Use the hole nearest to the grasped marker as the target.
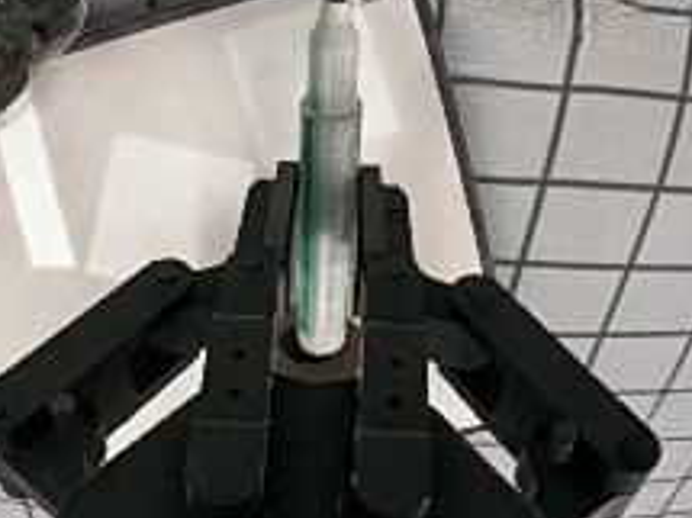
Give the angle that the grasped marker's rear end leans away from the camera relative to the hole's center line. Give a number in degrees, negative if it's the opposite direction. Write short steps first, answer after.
Leading end at [320, 338]
50 mm back along its center line: [326, 222]
If it were straight, that would be at [341, 212]
The difference has a component of 11.3 px nearer to the camera
At about 2.05 px/mm, that's 11.3 / 2.05 = 5.5 mm
Its rear end leans asin(5.5 / 50) = 6° that way, so its leading end points further from the camera
Answer: -6

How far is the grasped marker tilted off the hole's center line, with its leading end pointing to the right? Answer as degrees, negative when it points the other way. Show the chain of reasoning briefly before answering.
Leading end at [320, 338]
50 mm back along its center line: [326, 222]
If it were straight, that would be at [341, 212]
The difference has a component of 13.0 px to the left
At about 3.61 px/mm, that's 13.0 / 3.61 = 3.6 mm
Its rear end leans asin(3.6 / 50) = 4° that way, so its leading end points to the right
Answer: +4

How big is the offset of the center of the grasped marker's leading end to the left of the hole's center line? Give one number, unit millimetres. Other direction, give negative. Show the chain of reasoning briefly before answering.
Leading end at [320, 338], hole at [308, 343]
Gap along the axis ≈ 4.7 mm
Pushed straight in, it lands at [319, 348]
Its miss has a component of 11.2 px to the right
Scale that way ≈ 3.09 px/mm
Offset = 11.2 / 3.09 = 3.6 mm
Answer: -3.6

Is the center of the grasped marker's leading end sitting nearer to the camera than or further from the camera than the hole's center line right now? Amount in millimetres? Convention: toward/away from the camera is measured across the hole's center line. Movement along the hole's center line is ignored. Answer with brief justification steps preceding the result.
Leading end at [320, 338], hole at [308, 343]
Gap along the axis ≈ 4.7 mm
Pushed straight in, it lands at [319, 348]
Its miss has a component of 3.2 px nearer to the camera
Scale that way ≈ 2.14 px/mm
Offset = 3.2 / 2.14 = 1.5 mm
Answer: 1.5 mm nearer

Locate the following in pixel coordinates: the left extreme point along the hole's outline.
[279, 339]

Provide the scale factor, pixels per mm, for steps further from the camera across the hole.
2.1

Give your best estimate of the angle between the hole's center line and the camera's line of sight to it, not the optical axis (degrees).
45

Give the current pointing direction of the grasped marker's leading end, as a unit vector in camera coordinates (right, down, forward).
[0.00, 0.86, 0.51]
